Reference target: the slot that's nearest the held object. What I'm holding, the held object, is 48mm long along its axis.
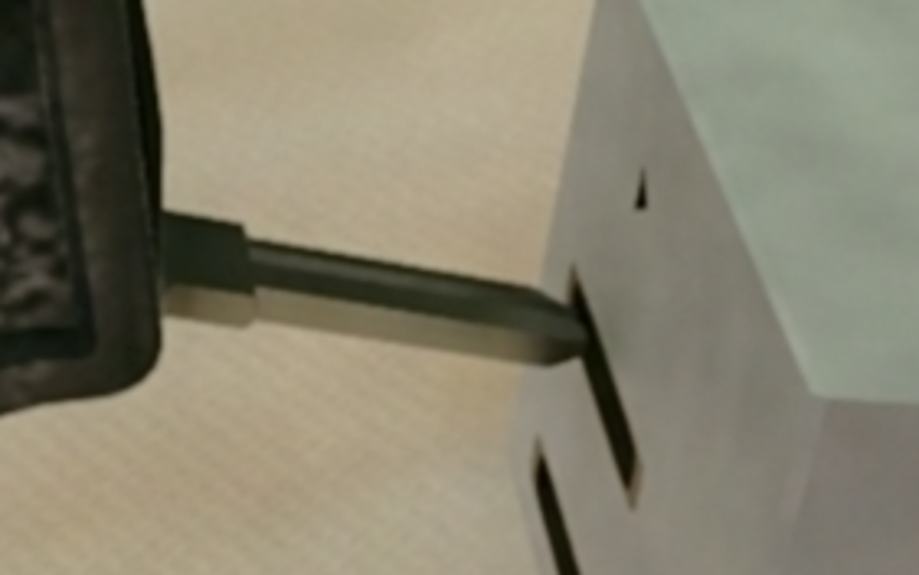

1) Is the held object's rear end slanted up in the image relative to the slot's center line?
yes
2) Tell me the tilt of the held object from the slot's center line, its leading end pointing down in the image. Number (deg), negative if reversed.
5
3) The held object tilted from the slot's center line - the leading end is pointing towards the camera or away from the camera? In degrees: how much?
3 degrees away
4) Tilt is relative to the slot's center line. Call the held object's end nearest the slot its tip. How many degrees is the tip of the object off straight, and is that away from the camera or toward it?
3°, away from the camera
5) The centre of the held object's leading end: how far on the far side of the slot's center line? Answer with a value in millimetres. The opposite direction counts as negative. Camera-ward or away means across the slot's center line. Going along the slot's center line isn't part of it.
1.5
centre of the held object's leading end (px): (579, 332)
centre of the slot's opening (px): (601, 382)
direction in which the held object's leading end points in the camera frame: [0.92, 0.14, 0.37]
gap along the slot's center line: 1.0 mm
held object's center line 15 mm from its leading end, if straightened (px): (302, 313)
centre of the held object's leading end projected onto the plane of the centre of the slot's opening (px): (597, 333)
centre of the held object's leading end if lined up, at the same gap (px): (583, 381)
